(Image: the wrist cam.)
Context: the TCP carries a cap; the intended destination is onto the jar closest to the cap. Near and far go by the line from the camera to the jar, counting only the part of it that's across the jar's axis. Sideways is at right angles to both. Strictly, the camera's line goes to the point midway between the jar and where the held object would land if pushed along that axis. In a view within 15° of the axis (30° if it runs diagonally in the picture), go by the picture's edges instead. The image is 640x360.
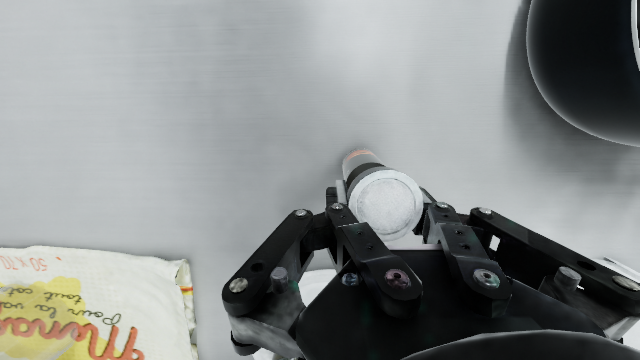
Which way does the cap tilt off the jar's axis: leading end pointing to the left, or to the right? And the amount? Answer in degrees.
left, 5°
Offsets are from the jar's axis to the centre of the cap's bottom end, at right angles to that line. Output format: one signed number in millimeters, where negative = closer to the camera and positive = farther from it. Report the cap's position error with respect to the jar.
-6.8
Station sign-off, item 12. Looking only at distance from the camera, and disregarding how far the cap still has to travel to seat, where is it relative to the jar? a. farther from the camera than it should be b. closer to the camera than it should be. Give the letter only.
b
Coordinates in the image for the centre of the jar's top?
(370, 187)
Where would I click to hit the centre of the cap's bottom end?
(380, 200)
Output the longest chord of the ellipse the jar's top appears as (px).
51 px
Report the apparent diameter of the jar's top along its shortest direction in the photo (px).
48 px
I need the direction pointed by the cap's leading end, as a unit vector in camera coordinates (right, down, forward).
[0.00, -0.20, 0.98]
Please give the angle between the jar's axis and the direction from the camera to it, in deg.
18°
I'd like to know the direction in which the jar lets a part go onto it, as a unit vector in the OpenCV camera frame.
[0.06, -0.26, 0.96]
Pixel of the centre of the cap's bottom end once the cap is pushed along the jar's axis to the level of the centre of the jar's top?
(368, 179)
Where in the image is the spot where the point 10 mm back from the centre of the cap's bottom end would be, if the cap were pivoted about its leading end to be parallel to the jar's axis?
(383, 206)
